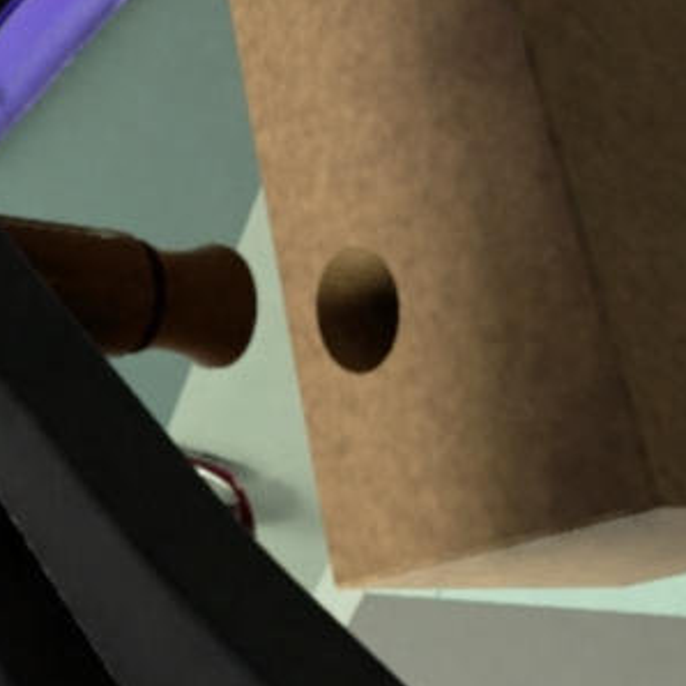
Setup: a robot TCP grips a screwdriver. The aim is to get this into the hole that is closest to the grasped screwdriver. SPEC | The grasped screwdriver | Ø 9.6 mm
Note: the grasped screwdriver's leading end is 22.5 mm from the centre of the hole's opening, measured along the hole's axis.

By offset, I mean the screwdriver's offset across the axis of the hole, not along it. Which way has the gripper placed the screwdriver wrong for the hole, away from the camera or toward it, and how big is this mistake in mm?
Toward the camera, 9 mm.
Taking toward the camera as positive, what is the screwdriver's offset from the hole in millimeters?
9 mm
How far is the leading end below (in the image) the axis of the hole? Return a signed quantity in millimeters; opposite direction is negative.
1
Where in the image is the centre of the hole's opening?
(356, 309)
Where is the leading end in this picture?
(224, 306)
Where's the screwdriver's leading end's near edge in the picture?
(263, 310)
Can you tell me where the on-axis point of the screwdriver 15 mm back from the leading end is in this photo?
(68, 288)
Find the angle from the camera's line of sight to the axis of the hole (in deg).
47.7°
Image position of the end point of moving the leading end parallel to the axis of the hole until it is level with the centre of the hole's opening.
(432, 325)
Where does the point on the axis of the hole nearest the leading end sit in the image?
(155, 290)
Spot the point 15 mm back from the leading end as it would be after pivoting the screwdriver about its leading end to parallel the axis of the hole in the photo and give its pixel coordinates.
(67, 293)
